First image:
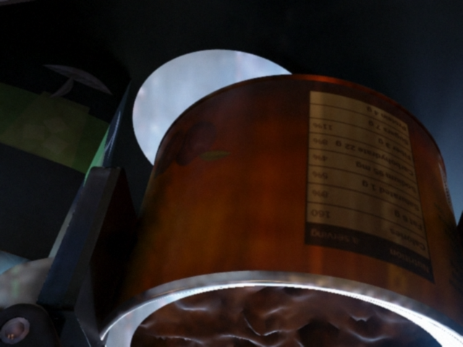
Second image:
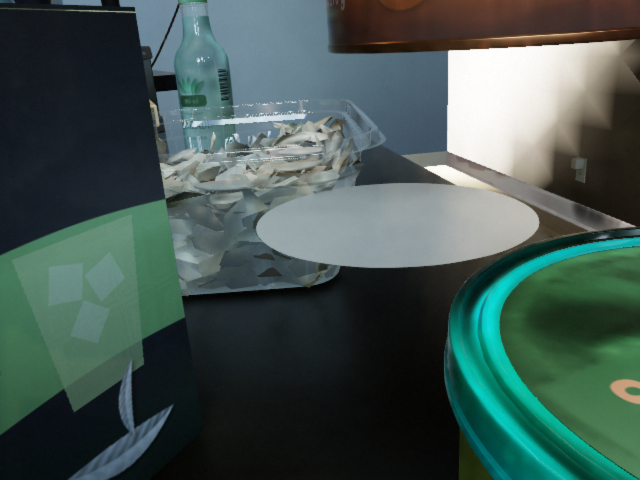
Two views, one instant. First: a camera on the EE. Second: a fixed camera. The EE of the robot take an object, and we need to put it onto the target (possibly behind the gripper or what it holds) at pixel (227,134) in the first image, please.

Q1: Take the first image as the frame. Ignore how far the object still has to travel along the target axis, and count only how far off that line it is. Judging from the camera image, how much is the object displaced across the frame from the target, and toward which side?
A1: 25 mm toward the right

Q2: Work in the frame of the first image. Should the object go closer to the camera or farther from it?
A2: Farther

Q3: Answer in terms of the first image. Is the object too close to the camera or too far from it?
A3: Too close
